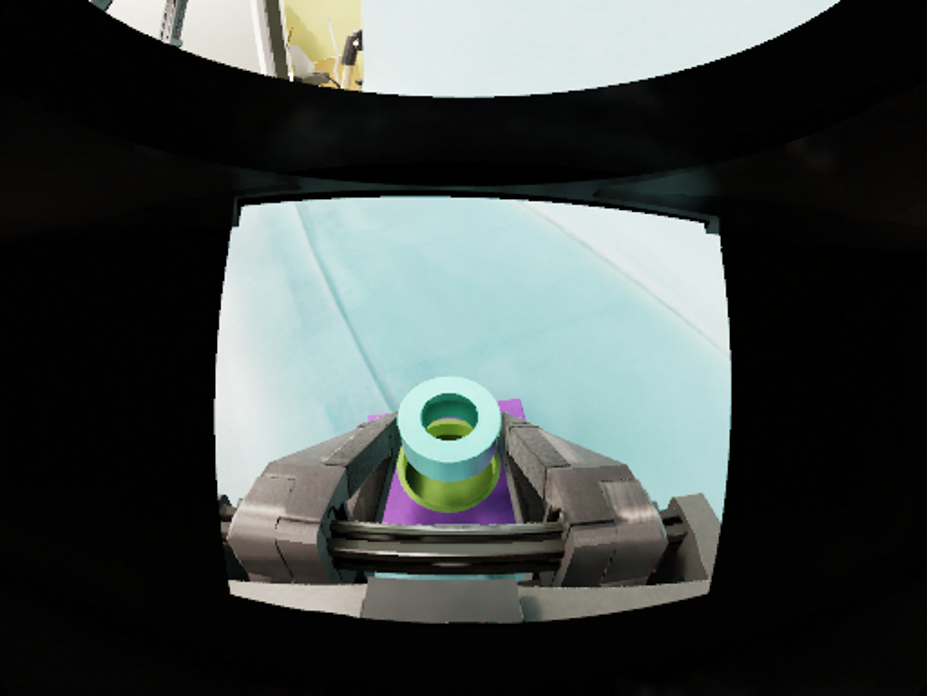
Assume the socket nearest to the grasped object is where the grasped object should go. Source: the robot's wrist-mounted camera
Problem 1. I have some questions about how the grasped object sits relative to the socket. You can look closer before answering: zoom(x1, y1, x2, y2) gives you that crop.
zoom(370, 370, 560, 560)
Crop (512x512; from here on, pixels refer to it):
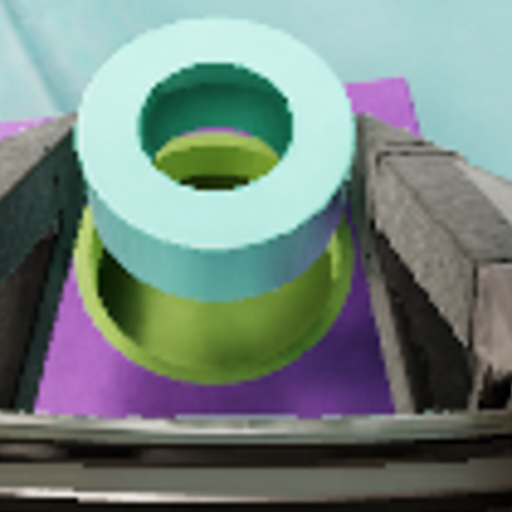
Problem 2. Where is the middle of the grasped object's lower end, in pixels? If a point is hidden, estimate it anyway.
[216, 186]
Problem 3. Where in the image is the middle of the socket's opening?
[213, 251]
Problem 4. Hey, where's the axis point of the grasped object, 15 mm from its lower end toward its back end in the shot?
[215, 138]
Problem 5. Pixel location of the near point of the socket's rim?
[220, 369]
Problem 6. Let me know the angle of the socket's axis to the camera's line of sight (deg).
25°
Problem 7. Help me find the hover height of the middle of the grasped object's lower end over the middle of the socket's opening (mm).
15.3 mm
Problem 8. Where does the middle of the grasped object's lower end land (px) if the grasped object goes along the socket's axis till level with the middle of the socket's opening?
[218, 226]
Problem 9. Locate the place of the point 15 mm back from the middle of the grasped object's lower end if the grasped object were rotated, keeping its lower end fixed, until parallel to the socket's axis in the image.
[214, 141]
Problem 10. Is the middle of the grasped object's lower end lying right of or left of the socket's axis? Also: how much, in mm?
Right, 1.0 mm
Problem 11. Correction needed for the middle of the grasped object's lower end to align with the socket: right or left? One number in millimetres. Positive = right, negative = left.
-1.0
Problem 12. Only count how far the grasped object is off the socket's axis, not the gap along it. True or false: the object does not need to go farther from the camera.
True
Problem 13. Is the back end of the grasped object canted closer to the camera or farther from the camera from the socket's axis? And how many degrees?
Farther, 2°
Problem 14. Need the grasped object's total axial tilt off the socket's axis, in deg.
2°
